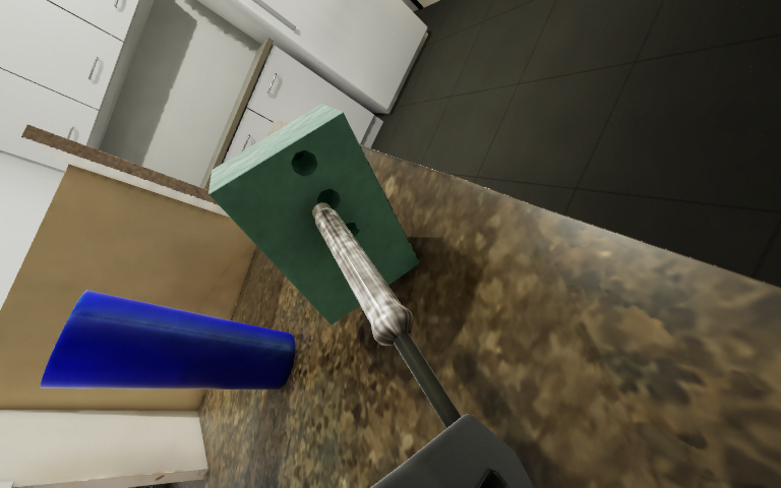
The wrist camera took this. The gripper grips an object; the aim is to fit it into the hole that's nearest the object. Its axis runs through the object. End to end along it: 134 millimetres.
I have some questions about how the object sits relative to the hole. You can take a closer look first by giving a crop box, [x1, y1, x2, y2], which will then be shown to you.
[250, 150, 360, 260]
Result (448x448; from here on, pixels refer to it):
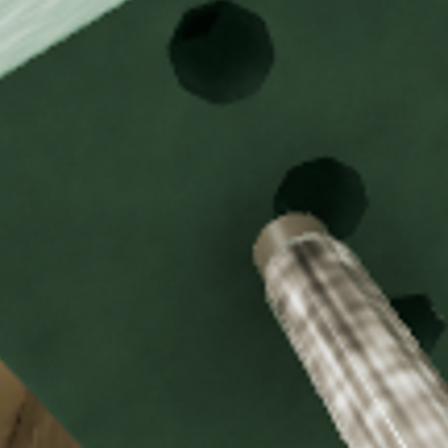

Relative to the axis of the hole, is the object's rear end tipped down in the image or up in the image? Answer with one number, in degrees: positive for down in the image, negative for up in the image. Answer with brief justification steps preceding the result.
Leading end at [288, 241]
30 mm back along its center line: [392, 407]
If it were straight, that would be at [367, 359]
The difference has a component of 56.8 px down in the image
At about 9.39 px/mm, that's 56.8 / 9.39 = 6.0 mm
Its rear end leans asin(6.0 / 30) = 12° that way, so its leading end points up in the image
Final answer: 12

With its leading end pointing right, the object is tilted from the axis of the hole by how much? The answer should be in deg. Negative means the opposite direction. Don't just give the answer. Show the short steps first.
Leading end at [288, 241]
30 mm back along its center line: [392, 407]
If it were straight, that would be at [367, 359]
The difference has a component of 23.5 px right
At about 10.6 px/mm, that's 23.5 / 10.6 = 2.2 mm
Its rear end leans asin(2.2 / 30) = 4° that way, so its leading end points left
Final answer: -4
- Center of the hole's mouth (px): [320, 203]
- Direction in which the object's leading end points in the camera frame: [-0.47, -0.60, 0.65]
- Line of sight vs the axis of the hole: 24°
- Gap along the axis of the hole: 11.2 mm
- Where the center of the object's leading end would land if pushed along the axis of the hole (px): [265, 207]
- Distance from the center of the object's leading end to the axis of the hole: 6.6 mm
